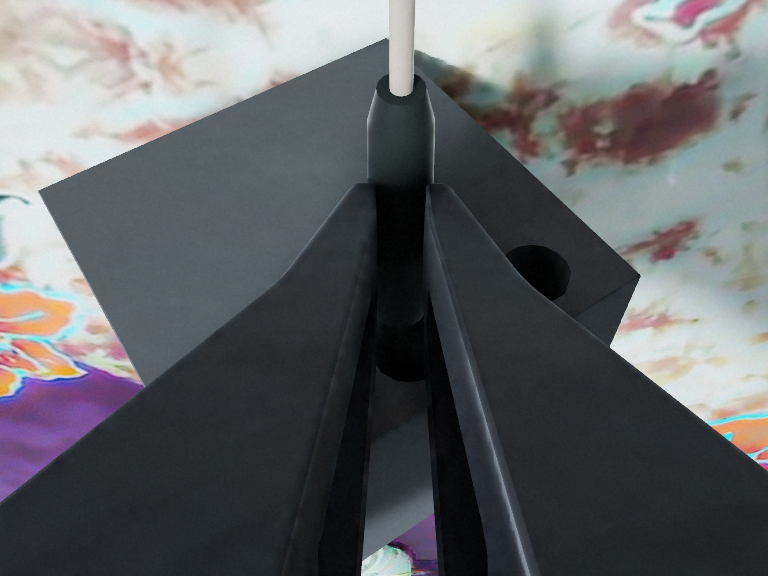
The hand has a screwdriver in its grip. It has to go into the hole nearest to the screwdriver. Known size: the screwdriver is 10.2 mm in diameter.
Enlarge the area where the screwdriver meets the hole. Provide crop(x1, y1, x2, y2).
crop(220, 150, 530, 460)
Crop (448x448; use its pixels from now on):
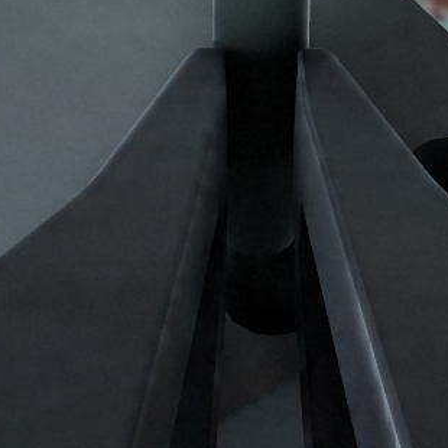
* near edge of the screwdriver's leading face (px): [258, 262]
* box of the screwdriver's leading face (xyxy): [222, 200, 295, 262]
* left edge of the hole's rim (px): [217, 285]
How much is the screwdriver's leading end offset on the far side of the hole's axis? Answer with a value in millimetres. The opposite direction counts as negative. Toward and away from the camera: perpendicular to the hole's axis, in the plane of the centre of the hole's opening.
6.3
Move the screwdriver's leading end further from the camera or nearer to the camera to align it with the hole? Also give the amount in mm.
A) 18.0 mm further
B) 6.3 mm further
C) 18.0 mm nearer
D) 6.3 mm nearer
D
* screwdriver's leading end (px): [258, 231]
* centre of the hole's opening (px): [272, 286]
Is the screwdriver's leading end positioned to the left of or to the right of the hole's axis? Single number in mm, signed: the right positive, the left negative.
-1.7
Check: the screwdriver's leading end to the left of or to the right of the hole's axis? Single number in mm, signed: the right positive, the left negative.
-1.7
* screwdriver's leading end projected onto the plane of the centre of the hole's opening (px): [258, 241]
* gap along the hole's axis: 2.2 mm
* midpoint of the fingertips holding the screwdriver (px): [260, 99]
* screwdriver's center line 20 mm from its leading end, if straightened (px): [258, 125]
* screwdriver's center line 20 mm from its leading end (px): [259, 127]
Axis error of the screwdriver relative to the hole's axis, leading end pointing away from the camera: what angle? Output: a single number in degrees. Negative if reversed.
1
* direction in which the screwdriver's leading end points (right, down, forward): [0.01, 0.56, 0.83]
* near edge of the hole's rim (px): [272, 336]
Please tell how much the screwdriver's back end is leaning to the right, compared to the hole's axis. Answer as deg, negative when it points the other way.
0
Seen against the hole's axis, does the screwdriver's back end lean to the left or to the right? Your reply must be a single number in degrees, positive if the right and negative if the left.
0
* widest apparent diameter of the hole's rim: 112 px
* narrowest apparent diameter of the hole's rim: 95 px
